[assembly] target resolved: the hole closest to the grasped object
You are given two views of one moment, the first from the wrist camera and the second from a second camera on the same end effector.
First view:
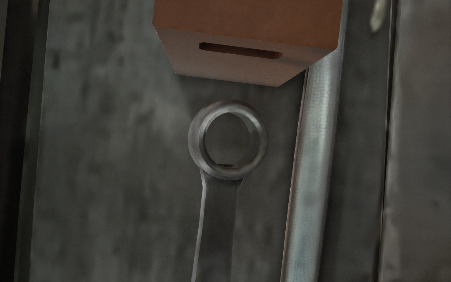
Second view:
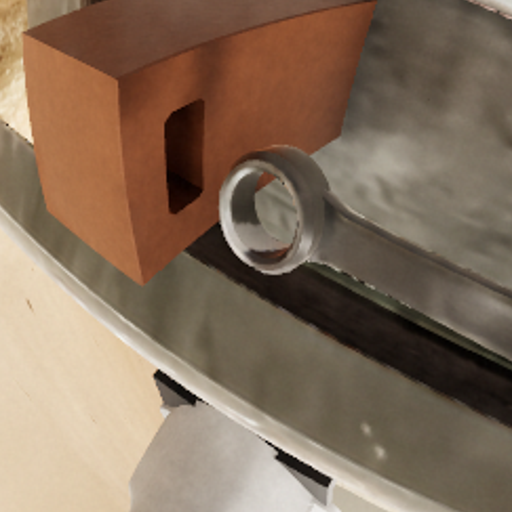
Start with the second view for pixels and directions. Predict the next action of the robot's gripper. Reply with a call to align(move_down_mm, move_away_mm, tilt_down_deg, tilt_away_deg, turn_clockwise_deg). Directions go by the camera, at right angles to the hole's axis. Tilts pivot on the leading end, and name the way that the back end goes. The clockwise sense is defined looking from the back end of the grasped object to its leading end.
align(-0.4, -0.3, 1, 0, -15)
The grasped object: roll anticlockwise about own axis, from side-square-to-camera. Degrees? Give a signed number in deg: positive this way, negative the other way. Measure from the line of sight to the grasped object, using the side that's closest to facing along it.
30
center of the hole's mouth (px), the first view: [240, 51]
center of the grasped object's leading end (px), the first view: [232, 100]
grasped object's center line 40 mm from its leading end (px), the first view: [217, 240]
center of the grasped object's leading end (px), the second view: [231, 186]
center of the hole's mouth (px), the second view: [185, 158]
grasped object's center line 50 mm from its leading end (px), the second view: [460, 305]
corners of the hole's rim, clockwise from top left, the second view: [164, 116], [205, 95], [203, 194], [170, 219]
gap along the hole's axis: 14 mm
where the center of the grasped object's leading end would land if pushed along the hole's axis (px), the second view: [184, 161]
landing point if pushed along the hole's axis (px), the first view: [238, 50]
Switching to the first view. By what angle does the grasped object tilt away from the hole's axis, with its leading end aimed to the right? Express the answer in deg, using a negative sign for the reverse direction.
-1
